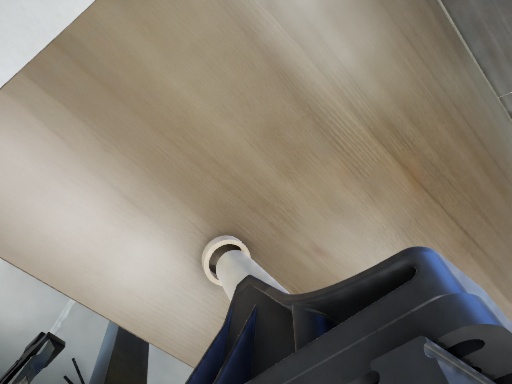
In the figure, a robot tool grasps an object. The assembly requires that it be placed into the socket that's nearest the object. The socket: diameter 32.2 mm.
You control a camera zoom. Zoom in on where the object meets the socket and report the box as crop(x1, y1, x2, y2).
crop(180, 220, 280, 320)
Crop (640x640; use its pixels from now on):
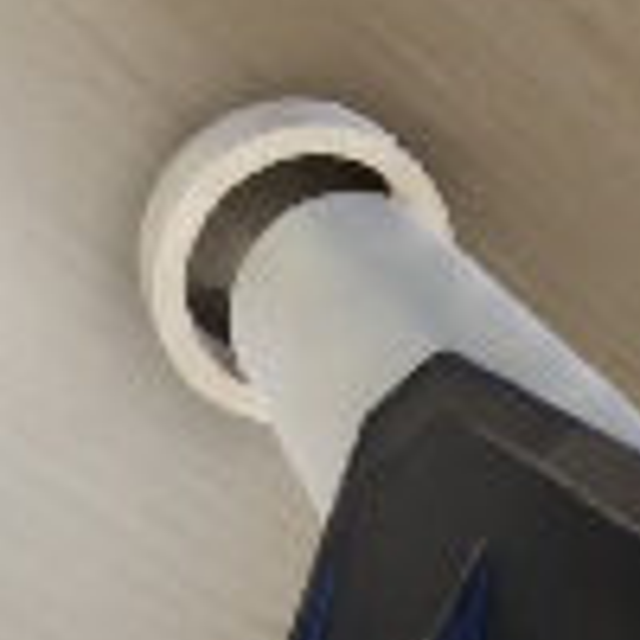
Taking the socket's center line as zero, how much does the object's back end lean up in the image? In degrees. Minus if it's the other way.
2
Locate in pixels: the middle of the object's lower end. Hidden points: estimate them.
(344, 305)
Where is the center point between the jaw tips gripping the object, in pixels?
(542, 456)
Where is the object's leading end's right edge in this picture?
(455, 292)
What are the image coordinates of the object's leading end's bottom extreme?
(346, 419)
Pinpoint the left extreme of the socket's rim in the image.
(184, 289)
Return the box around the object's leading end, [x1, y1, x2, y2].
[228, 189, 454, 419]
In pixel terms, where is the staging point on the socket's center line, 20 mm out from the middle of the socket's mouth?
(346, 329)
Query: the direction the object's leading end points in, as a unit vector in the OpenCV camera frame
[-0.31, -0.04, 0.95]
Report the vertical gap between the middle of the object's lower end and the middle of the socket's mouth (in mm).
11.5 mm
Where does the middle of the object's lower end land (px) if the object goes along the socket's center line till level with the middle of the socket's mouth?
(322, 274)
